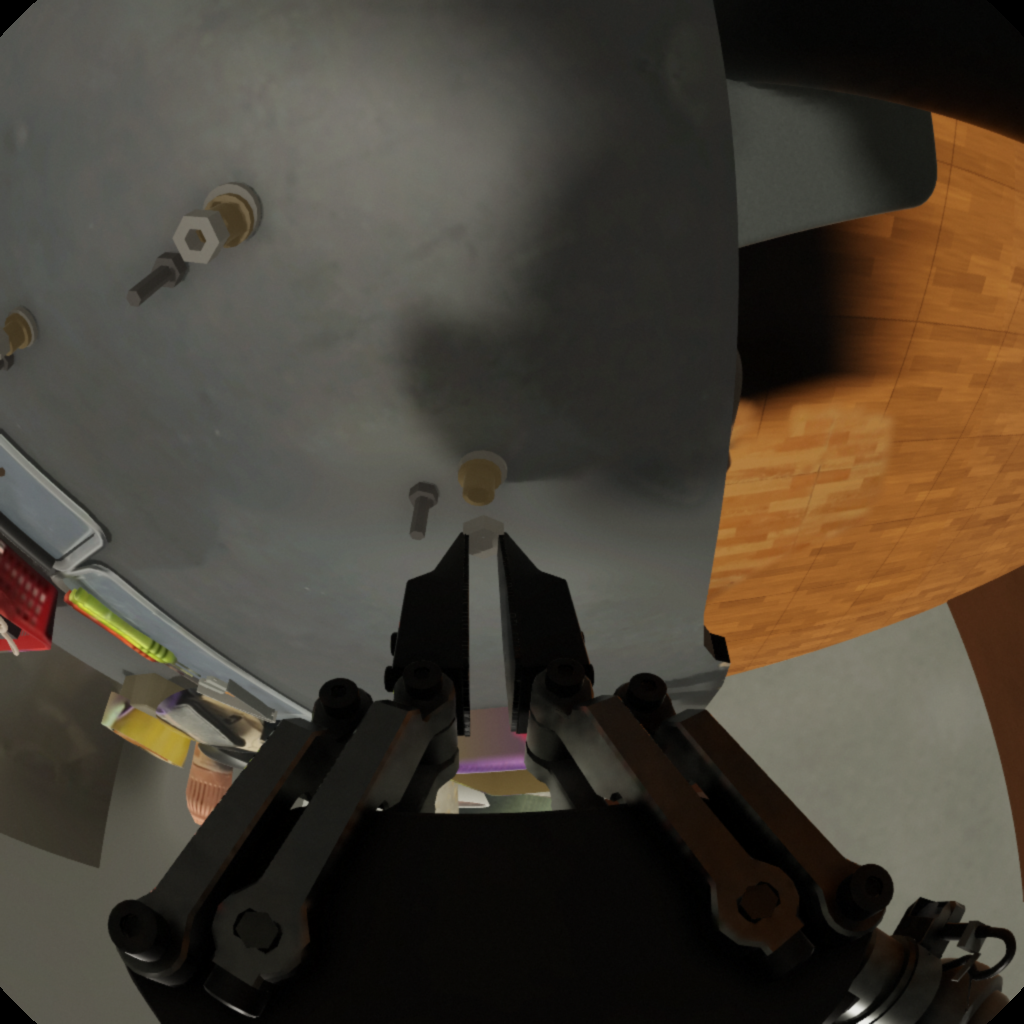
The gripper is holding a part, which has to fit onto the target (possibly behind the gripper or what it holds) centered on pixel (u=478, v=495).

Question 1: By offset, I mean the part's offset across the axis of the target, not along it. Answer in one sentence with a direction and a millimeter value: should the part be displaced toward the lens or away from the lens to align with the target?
It should be displaced 1.8 mm away from the lens.
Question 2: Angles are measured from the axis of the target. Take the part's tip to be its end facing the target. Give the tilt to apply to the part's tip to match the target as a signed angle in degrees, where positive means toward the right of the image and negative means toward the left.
+3°
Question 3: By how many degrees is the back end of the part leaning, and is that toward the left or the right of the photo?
3°, toward the right.
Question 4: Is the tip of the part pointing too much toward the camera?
No
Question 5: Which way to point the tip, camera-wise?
Toward the camera.
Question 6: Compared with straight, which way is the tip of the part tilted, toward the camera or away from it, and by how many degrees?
Away from the camera, 4°
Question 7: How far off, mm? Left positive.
-2.0 mm
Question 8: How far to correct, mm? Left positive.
2.0 mm
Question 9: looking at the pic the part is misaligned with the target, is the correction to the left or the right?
to the left
